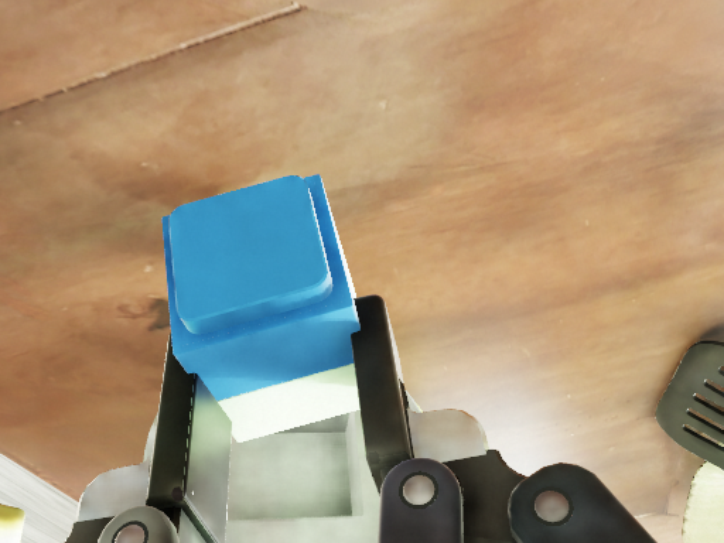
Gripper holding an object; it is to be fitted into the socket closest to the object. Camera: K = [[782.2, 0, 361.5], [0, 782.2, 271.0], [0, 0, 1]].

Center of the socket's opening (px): (293, 455)
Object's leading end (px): (298, 359)
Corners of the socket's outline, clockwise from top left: (228, 399), (352, 398), (364, 515), (226, 520)
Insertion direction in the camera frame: [-0.13, 0.64, 0.75]
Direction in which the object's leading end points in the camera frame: [0.16, 0.57, 0.81]
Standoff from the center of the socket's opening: 34.2 mm
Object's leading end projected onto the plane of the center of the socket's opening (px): (289, 434)
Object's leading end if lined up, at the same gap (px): (303, 381)
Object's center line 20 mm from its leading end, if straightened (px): (304, 303)

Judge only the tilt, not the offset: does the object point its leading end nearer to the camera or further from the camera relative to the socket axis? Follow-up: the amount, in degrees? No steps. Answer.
Further, 7 degrees

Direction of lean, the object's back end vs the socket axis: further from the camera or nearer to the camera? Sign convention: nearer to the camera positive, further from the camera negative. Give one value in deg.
+7

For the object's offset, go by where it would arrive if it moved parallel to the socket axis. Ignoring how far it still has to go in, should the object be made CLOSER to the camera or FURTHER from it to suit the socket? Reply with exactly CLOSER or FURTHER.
CLOSER

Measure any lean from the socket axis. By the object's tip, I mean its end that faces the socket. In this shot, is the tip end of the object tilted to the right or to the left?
It's tilted to the right.

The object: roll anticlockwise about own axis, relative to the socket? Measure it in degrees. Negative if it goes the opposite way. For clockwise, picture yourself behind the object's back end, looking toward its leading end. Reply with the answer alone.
+7

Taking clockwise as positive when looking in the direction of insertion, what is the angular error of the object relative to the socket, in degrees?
-7°

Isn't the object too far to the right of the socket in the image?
No

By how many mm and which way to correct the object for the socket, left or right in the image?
1.7 mm right

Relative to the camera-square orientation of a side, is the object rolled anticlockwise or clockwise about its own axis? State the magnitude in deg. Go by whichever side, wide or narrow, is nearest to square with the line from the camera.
Clockwise, 12 degrees

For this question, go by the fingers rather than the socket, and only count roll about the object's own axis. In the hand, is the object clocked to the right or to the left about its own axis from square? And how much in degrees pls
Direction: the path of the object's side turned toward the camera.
Right, 6 degrees
